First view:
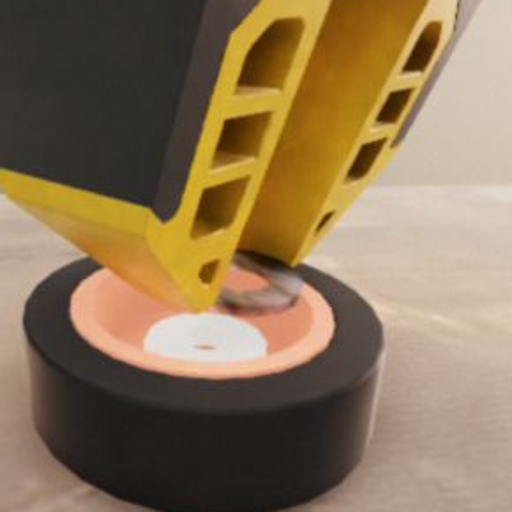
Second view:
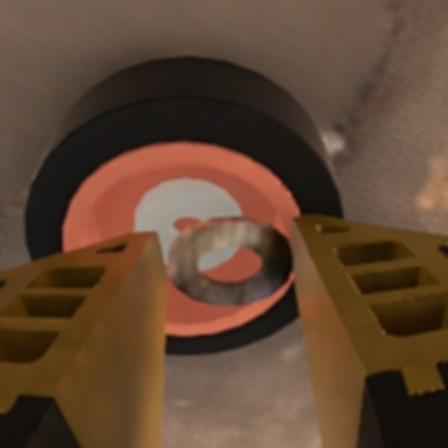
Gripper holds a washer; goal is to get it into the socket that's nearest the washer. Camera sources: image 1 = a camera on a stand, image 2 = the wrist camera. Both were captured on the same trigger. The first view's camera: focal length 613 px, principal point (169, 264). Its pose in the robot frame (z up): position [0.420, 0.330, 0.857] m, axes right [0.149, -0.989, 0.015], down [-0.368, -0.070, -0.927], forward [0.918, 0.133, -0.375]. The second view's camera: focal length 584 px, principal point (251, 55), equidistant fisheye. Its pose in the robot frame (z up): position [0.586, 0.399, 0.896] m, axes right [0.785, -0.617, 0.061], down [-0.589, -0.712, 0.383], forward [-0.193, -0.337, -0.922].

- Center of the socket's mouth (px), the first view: (200, 301)
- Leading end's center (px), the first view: (237, 284)
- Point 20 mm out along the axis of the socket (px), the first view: (204, 203)
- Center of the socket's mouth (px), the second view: (183, 253)
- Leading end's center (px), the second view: (230, 261)
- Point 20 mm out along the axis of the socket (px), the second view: (180, 325)
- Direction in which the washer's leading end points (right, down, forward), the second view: [-0.05, -0.46, 0.89]
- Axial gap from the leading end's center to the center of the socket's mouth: 0.0014 m
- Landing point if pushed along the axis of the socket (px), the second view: (230, 256)
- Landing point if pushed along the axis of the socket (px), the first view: (237, 290)

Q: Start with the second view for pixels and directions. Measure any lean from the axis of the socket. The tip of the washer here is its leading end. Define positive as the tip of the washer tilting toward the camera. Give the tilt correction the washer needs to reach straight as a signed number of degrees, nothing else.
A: -5
